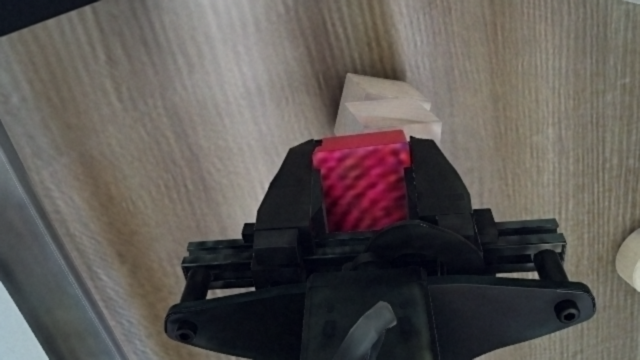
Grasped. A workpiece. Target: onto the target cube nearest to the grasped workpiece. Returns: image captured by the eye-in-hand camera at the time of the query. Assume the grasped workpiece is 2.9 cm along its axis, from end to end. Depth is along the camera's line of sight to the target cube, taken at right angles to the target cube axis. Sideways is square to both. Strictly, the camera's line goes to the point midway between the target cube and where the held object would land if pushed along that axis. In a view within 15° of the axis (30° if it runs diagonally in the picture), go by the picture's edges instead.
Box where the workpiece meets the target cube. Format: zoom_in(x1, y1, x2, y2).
zoom_in(230, 50, 530, 350)
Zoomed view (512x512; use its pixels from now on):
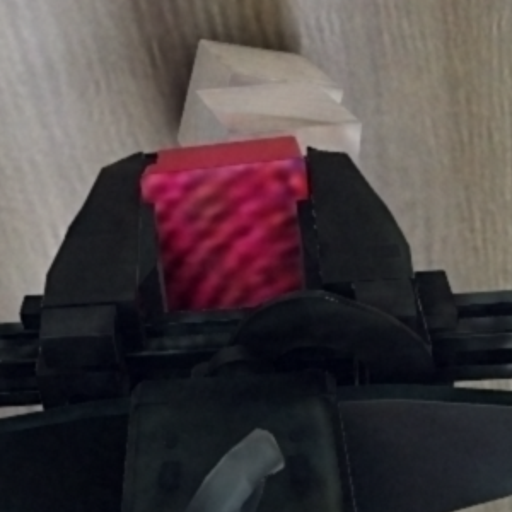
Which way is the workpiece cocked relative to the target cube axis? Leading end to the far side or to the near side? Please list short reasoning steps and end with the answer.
Leading end at x=232, y=212
20 mm back along its center line: x=231, y=236
If it were straight, that would be at x=263, y=257
The difference has a component of 32.4 px to the near side
At about 4.6 px/mm, that's 32.4 / 4.6 = 7.0 mm
Its rear end leans asin(7.0 / 20) = 20° that way, so its leading end points to the far side
So: far side
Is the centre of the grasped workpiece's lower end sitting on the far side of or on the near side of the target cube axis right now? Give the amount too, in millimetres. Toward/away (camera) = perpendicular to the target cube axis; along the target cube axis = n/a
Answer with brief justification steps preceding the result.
Leading end at x=232, y=212, target cube at x=294, y=190
Gap along the axis ≈ 13.0 mm
Pushed straight on, it lands at x=215, y=187
Its miss has a component of 51.1 px to the near side
Scale that way ≈ 4.0 px/mm
Offset = 51.1 / 4.0 = 12.8 mm
So: 12.8 mm to the near side
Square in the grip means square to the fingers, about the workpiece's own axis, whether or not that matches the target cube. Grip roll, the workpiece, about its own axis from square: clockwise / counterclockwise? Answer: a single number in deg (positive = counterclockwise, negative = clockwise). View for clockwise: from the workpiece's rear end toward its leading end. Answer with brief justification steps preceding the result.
Across its leading end, its midline runs from x=163, y=219 to x=303, y=205
Square in the fingers, that would run from x=162, y=217 to x=303, y=207
So it's rolled about 2° counterclockwise
So: 2
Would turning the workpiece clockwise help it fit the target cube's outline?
Yes.
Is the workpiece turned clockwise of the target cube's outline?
No.
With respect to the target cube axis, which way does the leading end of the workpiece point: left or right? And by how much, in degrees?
6° right
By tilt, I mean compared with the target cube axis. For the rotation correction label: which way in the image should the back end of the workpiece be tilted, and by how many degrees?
Right, 6°
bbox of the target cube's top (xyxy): [226, 121, 363, 258]
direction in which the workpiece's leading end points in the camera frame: [0.09, -0.23, 0.97]
